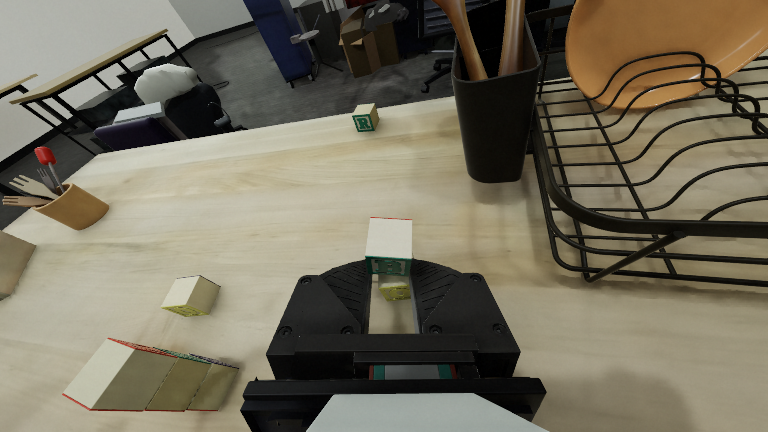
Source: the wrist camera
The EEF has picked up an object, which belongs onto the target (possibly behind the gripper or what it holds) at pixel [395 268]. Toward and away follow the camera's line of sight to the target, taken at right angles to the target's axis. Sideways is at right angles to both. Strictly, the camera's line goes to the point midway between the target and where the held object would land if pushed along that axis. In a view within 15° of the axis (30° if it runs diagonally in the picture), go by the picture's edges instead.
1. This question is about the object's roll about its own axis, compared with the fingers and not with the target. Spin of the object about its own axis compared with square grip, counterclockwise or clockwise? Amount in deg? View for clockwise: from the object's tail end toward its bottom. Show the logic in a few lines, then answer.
Across its bottom, its midline runs from (370, 254) to (409, 257)
Square in the fingers, that would run from (370, 256) to (409, 255)
So it's rolled about 5° clockwise
Answer: 5° clockwise
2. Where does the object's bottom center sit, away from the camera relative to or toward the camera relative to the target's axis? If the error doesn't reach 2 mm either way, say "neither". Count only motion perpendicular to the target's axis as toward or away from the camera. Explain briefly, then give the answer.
Bottom at (389, 256), target at (395, 268)
Gap along the axis ≈ 20.3 mm
Pushed straight on, it lands at (395, 268)
Its miss has a component of 0.5 px away from the camera
Scale that way ≈ 1.1 px/mm
Offset = 0.5 / 1.1 = 0.5 mm
Answer: neither
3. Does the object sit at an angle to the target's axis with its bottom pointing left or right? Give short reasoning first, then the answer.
Bottom at (389, 256)
20 mm back along its center line: (389, 243)
If it were straight, that would be at (383, 242)
The difference has a component of 5.3 px right
At about 1.46 px/mm, that's 5.3 / 1.46 = 3.6 mm
Its tail end leans asin(3.6 / 20) = 10° that way, so its bottom points left
Answer: left
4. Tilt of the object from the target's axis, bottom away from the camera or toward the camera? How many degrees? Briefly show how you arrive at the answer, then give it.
Bottom at (389, 256)
20 mm back along its center line: (389, 243)
If it were straight, that would be at (383, 242)
The difference has a component of 3.7 px toward the camera
At about 1.2 px/mm, that's 3.7 / 1.2 = 3.1 mm
Its tail end leans asin(3.1 / 20) = 9° that way, so its bottom points away from the camera
Answer: 9° away
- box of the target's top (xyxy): [378, 250, 415, 288]
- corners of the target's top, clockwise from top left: (378, 254), (412, 250), (415, 284), (378, 288)
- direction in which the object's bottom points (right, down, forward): [0.02, 0.56, 0.83]
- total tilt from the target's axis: 14°
